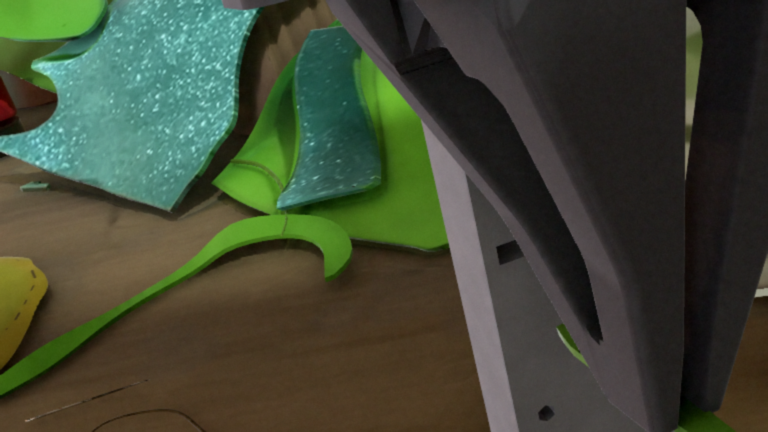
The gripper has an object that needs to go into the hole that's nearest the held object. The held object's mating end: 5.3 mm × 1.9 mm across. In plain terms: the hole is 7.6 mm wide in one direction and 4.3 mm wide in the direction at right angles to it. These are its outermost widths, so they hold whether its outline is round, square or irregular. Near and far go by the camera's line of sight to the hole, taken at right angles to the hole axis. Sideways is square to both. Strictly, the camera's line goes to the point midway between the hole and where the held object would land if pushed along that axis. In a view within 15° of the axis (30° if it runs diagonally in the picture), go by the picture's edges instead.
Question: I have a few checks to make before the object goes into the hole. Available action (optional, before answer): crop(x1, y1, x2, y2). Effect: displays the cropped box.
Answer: crop(420, 190, 600, 370)
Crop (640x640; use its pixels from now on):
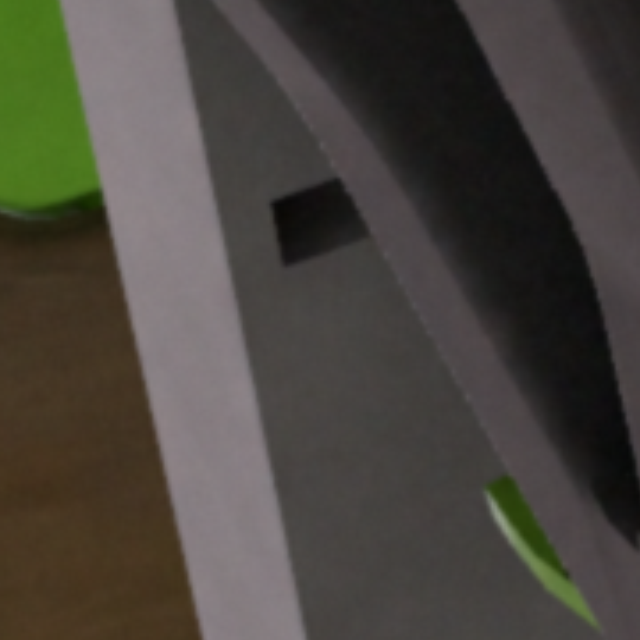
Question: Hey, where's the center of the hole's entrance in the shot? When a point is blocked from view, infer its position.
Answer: (339, 212)
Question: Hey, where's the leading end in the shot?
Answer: (505, 493)
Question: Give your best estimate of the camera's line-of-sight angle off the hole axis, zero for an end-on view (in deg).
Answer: 35°
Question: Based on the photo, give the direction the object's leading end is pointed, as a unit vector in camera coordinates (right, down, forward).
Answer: [-0.36, -0.24, 0.90]
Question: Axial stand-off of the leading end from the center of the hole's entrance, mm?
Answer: 22 mm
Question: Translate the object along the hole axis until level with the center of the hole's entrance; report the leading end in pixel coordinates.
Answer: (320, 305)
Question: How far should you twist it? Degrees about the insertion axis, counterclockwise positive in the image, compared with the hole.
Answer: -6
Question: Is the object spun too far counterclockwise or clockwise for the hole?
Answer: Counterclockwise
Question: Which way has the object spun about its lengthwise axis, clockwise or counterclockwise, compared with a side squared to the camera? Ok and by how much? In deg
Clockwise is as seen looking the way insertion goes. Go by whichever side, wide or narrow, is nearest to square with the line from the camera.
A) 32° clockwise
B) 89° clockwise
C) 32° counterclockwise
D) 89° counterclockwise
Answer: A
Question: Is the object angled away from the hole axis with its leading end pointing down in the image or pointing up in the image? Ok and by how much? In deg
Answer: Down, 7°
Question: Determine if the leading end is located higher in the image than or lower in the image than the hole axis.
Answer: Lower
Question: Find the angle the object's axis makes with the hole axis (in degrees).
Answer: 8°
